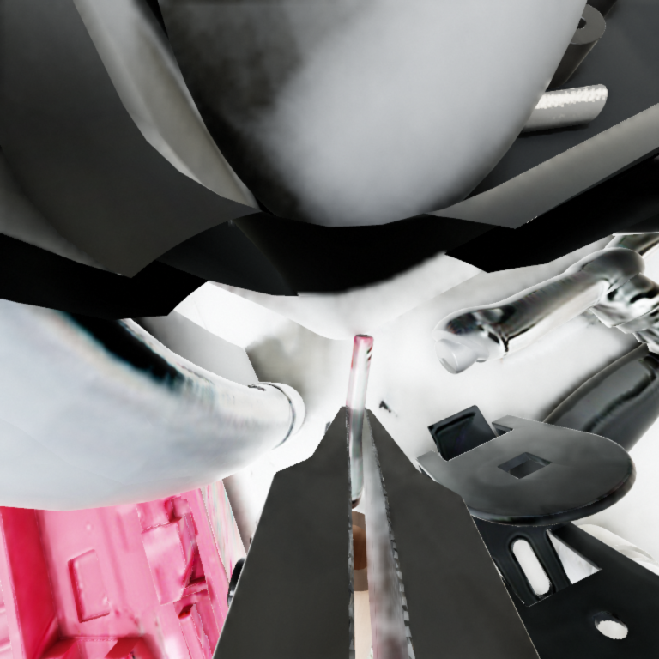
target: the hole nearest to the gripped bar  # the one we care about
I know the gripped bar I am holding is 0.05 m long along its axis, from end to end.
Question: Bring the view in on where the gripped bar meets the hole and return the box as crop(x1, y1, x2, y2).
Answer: crop(260, 410, 500, 650)
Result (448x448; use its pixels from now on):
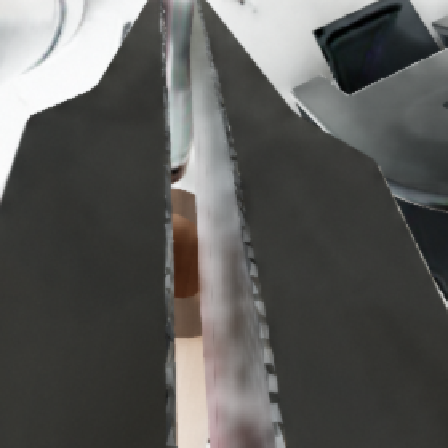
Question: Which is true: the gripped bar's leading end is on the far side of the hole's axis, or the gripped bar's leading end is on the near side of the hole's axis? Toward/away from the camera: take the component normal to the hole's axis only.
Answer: Far side
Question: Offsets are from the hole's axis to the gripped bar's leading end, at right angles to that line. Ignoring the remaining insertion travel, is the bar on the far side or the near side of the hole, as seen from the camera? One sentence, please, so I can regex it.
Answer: It is on the far side.
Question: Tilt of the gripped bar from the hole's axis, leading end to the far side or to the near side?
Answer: Near side
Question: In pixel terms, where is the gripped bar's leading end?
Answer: (158, 164)
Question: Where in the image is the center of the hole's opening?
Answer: (174, 252)
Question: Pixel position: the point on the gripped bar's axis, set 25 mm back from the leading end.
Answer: (178, 19)
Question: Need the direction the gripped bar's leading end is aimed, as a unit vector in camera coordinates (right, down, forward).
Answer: [-0.11, 0.99, 0.13]
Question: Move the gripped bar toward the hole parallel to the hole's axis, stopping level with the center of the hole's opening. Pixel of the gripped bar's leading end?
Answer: (156, 181)
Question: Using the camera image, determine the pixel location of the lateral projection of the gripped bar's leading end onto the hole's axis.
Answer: (177, 233)
